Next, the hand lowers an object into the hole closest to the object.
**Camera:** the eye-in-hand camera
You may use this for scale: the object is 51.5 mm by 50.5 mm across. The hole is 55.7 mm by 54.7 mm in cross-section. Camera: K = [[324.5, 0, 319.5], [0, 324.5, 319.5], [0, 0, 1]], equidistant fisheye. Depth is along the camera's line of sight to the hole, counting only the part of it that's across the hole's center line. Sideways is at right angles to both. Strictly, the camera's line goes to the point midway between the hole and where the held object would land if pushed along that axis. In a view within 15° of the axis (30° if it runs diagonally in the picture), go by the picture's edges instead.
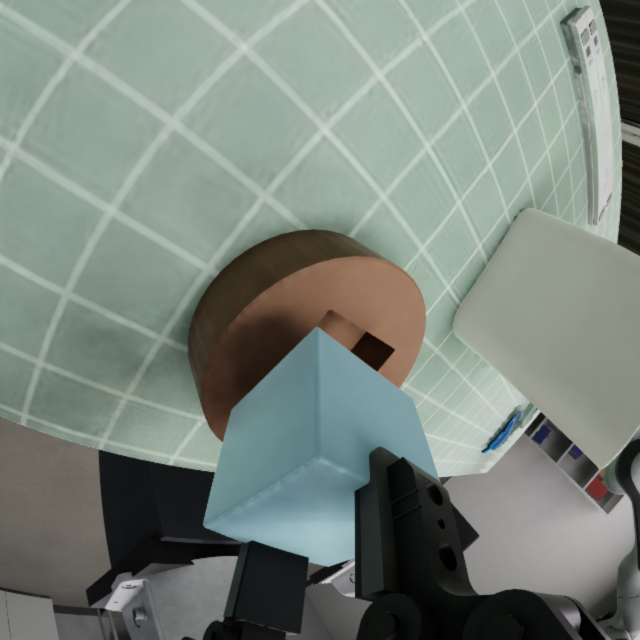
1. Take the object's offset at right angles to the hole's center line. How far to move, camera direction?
17.9 mm away from the camera.
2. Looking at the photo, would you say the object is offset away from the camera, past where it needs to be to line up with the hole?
No
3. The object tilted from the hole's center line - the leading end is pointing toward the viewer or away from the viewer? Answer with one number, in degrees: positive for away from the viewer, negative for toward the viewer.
18
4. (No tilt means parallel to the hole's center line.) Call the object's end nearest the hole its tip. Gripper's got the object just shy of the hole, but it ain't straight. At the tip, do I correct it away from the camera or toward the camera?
Toward
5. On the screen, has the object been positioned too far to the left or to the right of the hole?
It has been positioned too far to the left.
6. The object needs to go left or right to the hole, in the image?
Right
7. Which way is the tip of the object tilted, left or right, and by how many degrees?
Right, 21 degrees
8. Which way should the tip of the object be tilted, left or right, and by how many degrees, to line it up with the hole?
Left, 21 degrees
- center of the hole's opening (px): (329, 377)
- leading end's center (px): (321, 406)
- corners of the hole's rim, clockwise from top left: (329, 308), (395, 349), (329, 425), (252, 408)
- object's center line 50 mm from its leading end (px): (324, 526)
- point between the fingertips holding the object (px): (328, 517)
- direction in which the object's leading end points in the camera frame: [-0.01, -0.48, 0.88]
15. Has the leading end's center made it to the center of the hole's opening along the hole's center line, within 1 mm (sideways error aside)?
no
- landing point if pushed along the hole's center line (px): (297, 370)
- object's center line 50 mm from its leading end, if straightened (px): (398, 512)
